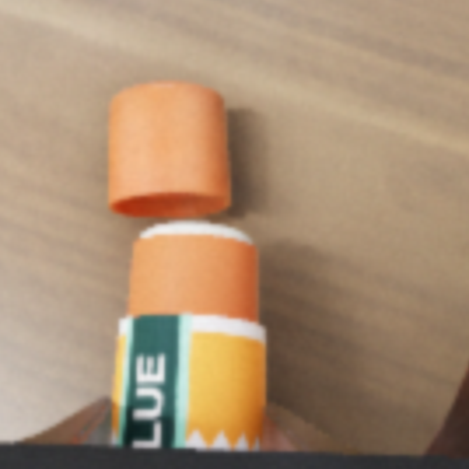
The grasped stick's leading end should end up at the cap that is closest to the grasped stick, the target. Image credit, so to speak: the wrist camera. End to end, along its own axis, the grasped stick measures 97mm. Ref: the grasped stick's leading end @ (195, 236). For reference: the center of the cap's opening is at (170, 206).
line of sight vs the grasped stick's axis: 76°
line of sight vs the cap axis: 78°
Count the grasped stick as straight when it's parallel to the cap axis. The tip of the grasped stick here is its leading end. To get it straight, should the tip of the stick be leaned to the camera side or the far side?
Lean it 5° to the camera side.
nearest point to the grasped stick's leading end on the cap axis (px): (171, 248)
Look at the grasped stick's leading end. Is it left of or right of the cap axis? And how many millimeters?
right, 5 mm
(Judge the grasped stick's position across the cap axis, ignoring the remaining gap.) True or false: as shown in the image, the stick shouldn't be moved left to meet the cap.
False
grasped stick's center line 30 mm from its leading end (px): (188, 407)
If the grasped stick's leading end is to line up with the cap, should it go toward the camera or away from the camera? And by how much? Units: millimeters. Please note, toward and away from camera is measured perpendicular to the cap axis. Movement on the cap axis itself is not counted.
Unclear from this view: probably between 9 mm away and 25 mm away. A closer look or another angle would help.
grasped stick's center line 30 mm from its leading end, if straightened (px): (202, 407)
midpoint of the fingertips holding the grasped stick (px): (182, 420)
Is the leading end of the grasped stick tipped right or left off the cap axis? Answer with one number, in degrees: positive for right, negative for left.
+5
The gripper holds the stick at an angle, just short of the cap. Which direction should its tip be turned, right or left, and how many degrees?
Left, 5 degrees
